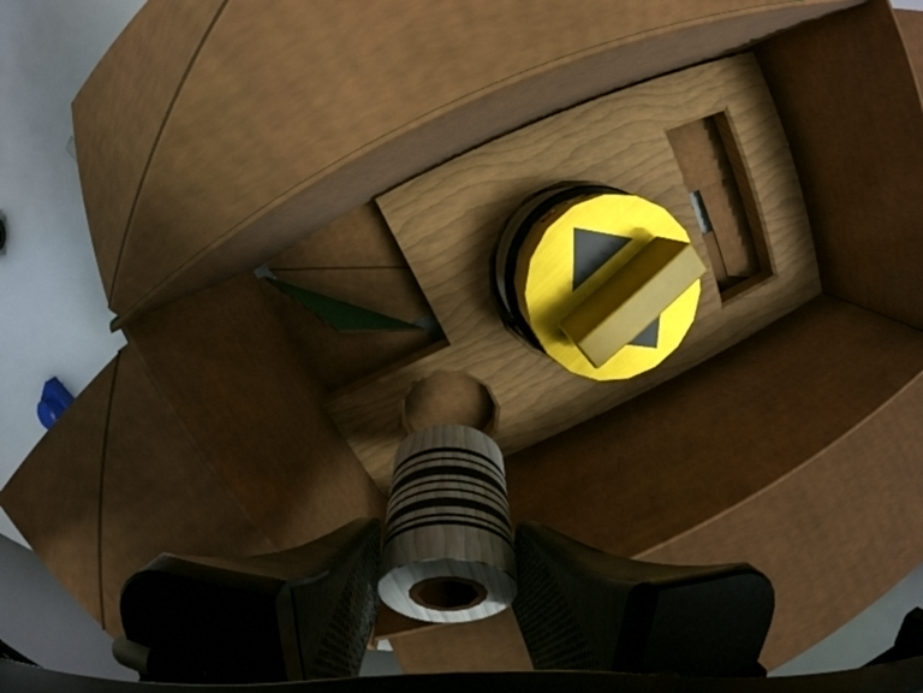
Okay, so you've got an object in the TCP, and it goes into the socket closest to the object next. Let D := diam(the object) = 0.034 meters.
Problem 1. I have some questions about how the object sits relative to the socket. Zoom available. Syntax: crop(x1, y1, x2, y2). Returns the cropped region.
crop(290, 310, 610, 630)
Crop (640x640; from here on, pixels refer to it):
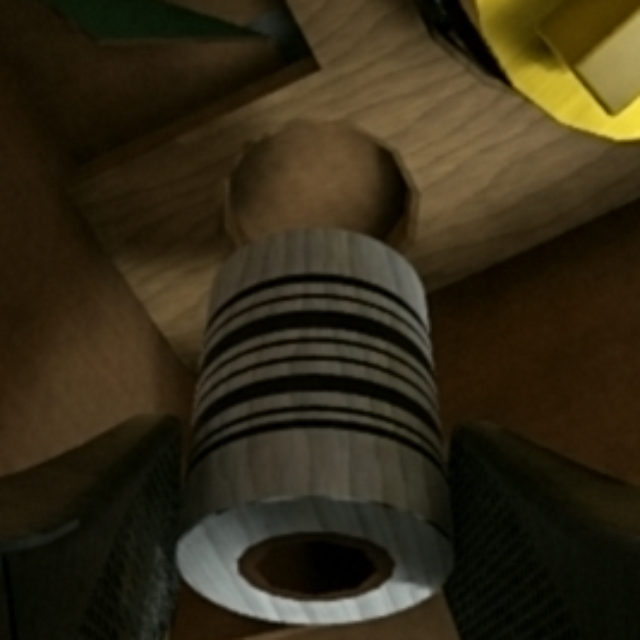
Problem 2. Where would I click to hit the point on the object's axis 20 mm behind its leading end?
(316, 408)
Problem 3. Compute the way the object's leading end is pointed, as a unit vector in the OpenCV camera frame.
[-0.02, -0.50, 0.87]
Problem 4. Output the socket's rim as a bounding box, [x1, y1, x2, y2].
[219, 122, 415, 296]
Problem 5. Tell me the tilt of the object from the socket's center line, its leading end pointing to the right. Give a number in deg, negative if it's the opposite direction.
0
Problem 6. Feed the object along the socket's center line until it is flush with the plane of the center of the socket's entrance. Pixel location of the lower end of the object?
(317, 203)
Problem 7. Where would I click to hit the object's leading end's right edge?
(424, 308)
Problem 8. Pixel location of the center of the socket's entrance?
(317, 213)
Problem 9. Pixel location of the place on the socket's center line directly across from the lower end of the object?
(316, 320)
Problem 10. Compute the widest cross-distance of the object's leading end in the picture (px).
216
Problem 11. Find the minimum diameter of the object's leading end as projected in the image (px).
151
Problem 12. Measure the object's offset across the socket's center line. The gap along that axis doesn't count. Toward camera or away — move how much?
2.2 mm away from the camera.
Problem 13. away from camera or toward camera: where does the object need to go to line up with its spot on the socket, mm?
away from camera, 2.2 mm
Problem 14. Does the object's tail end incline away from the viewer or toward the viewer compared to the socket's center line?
Away
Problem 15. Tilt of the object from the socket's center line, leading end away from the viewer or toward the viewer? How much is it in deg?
11° toward
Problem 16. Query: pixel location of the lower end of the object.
(316, 308)
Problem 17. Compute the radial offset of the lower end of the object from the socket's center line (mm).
2.2
